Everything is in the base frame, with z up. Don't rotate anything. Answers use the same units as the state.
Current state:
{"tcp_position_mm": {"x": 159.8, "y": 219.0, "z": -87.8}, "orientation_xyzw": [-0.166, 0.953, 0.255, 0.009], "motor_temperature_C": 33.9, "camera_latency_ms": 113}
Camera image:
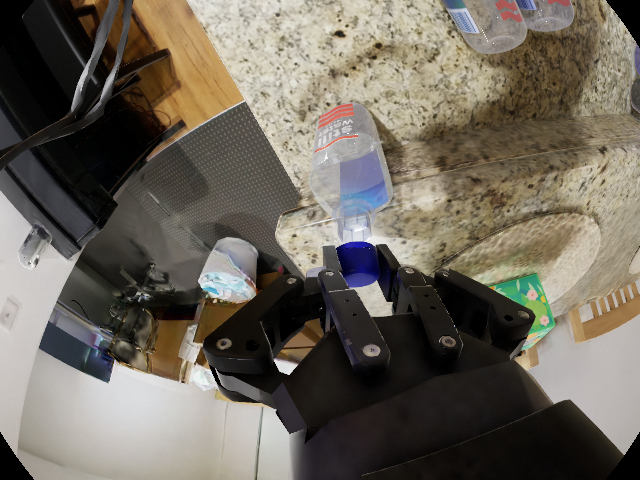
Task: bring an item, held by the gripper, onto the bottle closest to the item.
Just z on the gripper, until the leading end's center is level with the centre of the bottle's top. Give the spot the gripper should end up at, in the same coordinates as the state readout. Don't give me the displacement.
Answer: {"x": 159.8, "y": 219.0, "z": -100.5}

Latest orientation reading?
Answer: [-0.166, 0.953, 0.255, 0.009]
